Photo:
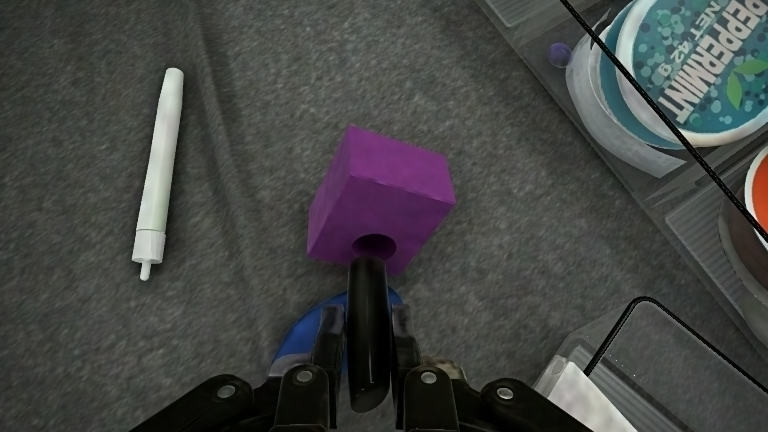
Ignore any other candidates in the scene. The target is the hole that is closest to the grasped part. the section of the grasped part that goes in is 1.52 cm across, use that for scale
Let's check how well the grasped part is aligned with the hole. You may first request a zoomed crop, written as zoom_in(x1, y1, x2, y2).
zoom_in(260, 180, 480, 400)
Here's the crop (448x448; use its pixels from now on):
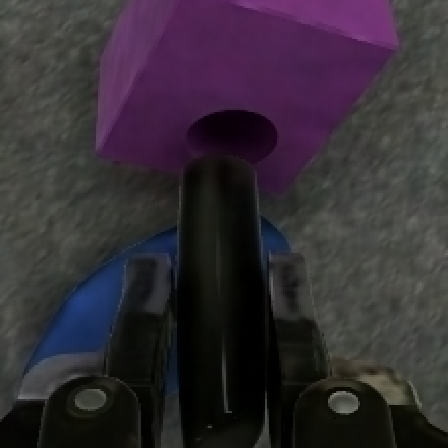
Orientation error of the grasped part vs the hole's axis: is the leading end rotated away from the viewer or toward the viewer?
Toward
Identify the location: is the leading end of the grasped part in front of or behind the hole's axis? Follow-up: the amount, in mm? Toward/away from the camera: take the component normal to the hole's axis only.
Behind, 2.2 mm
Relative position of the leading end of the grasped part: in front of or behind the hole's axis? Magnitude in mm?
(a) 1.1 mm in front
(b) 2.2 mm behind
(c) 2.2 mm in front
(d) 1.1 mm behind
b
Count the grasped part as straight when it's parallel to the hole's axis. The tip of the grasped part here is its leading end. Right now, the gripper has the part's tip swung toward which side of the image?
Right
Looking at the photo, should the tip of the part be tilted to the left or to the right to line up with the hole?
To the left.
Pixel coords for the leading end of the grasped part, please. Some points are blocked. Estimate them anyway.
(218, 172)
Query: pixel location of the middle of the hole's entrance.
(231, 139)
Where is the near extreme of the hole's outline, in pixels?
(230, 109)
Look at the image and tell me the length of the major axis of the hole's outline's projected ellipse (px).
93 px
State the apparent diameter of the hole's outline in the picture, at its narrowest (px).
57 px
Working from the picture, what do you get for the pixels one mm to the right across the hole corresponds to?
5.1
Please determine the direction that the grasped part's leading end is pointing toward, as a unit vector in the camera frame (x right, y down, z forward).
[-0.03, -0.80, 0.60]
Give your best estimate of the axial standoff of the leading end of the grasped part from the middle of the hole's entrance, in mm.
6.1 mm
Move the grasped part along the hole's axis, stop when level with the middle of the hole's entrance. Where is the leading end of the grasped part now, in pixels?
(217, 147)
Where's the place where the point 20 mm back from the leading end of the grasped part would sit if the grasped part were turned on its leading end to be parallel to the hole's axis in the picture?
(223, 263)
